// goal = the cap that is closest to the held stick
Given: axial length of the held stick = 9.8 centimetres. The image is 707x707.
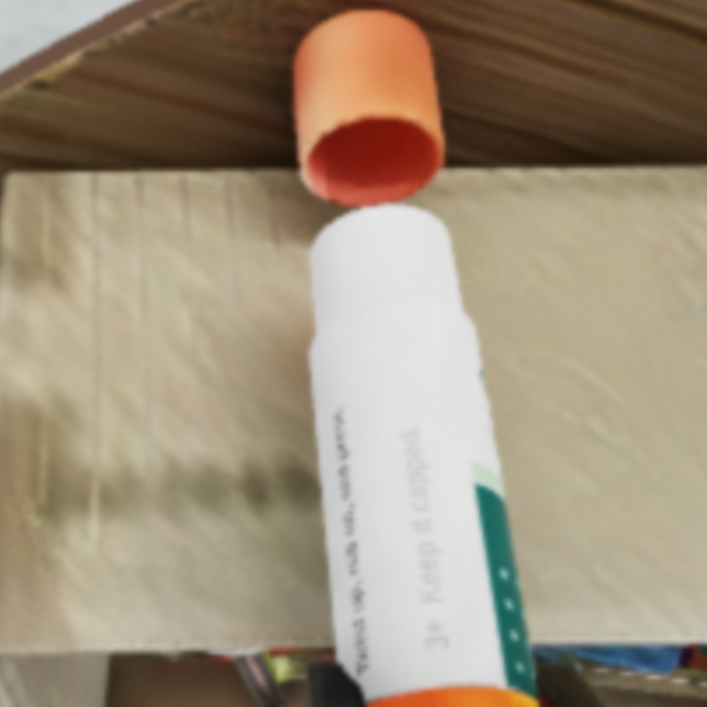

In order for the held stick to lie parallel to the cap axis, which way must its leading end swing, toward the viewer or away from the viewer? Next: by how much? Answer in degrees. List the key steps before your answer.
If it were straight, the held stick would be seen about 55° from end-on
It's seen about 51° from end-on
Its tail end leans 55 - 51 = 4° toward the viewer, so its leading end points away from the viewer
Final answer: 4 degrees toward
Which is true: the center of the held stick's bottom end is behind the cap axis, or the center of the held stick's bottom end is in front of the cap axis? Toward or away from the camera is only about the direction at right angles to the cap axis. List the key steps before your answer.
Leading end at (379, 252), cap at (371, 163)
Gap along the axis ≈ 24.7 mm
Pushed straight in, it lands at (368, 136)
Its miss has a component of 27.2 px toward the viewer
Scale that way ≈ 3.65 px/mm
Offset = 27.2 / 3.65 = 7.5 mm
Final answer: in front
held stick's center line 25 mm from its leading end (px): (396, 377)
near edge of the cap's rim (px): (367, 118)
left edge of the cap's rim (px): (305, 172)
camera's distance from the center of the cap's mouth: 22.4 cm
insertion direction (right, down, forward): [-0.03, -0.90, 0.43]
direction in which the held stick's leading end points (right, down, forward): [-0.04, -0.87, 0.49]
